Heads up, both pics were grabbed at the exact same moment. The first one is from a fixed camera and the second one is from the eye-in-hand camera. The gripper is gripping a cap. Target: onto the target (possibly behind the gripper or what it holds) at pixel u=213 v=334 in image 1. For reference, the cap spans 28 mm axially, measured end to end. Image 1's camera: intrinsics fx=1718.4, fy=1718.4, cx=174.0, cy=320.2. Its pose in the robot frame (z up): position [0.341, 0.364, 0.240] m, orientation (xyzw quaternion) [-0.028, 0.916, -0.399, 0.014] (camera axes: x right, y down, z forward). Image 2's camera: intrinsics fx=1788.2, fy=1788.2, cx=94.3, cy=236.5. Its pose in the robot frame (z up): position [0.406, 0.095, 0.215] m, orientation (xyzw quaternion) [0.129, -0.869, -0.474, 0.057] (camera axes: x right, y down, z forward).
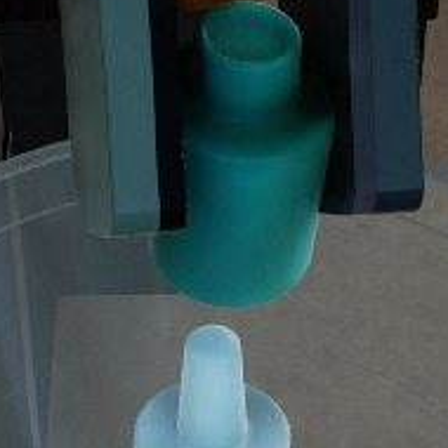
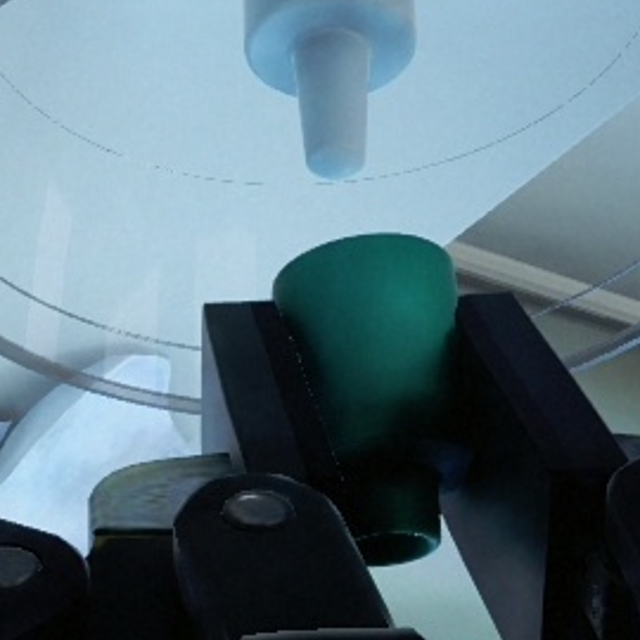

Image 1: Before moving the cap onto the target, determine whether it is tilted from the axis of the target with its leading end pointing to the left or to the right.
Left
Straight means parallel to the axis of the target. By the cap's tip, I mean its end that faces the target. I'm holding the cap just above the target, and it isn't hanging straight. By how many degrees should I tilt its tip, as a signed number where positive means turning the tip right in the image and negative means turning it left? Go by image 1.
3°
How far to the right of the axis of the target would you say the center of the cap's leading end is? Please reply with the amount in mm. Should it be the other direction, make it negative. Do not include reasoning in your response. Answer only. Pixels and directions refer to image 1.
1.5
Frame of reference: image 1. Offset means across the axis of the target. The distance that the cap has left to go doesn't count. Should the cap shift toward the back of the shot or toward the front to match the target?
Toward the front
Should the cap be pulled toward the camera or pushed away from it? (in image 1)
pulled
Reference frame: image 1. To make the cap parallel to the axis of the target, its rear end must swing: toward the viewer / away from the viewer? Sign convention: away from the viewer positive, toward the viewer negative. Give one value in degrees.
4
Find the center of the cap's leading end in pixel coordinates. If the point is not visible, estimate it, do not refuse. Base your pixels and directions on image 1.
(229, 247)
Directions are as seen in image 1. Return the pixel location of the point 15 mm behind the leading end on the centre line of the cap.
(239, 137)
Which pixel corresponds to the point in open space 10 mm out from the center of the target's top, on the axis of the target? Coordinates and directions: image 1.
(214, 264)
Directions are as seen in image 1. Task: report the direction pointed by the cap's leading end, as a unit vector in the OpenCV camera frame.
[-0.04, 0.69, 0.73]
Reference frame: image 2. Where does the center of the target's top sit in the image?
(336, 173)
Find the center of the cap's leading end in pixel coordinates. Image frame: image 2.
(360, 272)
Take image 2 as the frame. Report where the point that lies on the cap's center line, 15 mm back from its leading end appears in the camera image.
(373, 418)
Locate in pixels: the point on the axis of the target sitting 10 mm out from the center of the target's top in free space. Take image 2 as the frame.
(342, 259)
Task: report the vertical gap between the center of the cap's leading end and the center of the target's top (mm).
11.7 mm
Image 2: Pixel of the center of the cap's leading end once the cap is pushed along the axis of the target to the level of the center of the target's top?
(353, 172)
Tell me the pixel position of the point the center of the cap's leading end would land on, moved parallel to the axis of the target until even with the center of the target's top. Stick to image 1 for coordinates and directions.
(226, 329)
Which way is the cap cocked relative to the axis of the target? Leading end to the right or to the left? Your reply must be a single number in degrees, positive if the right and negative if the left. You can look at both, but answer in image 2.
-1
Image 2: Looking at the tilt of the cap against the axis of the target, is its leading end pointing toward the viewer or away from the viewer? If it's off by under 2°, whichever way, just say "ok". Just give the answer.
Toward
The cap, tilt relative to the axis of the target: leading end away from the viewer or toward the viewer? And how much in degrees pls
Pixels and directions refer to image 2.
Toward, 4°
